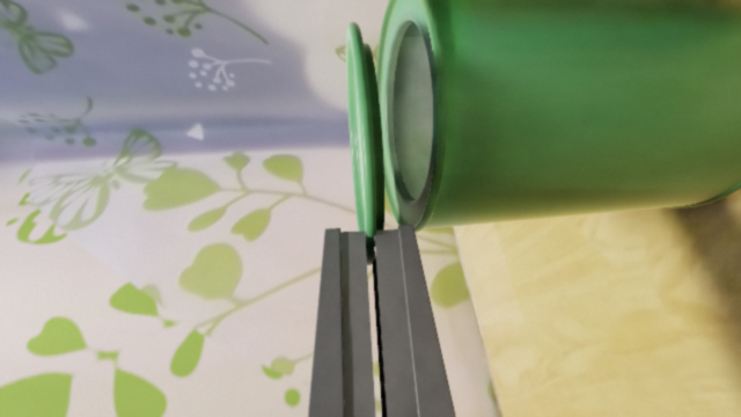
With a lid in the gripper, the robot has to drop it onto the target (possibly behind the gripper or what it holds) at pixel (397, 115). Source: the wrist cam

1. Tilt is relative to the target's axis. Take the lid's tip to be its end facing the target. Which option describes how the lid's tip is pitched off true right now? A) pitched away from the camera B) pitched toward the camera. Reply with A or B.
B
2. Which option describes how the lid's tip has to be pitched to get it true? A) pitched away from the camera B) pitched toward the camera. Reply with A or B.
A
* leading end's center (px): (371, 148)
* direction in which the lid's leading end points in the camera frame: [0.99, -0.08, 0.08]
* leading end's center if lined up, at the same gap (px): (361, 117)
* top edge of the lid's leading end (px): (365, 45)
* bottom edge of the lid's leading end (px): (377, 242)
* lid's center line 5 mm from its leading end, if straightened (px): (358, 149)
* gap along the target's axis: 16 mm
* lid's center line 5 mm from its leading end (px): (358, 149)
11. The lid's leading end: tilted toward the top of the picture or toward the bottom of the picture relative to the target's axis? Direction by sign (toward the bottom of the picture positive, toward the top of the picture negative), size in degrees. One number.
-1
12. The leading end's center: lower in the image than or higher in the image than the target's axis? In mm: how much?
lower, 13 mm
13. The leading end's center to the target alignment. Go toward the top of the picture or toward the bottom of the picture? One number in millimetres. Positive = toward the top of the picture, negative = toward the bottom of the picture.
13
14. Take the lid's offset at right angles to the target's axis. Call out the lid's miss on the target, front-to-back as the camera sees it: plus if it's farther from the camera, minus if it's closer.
-21 mm
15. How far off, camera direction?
21 mm too close to the camera.
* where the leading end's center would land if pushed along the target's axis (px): (412, 146)
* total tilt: 5°
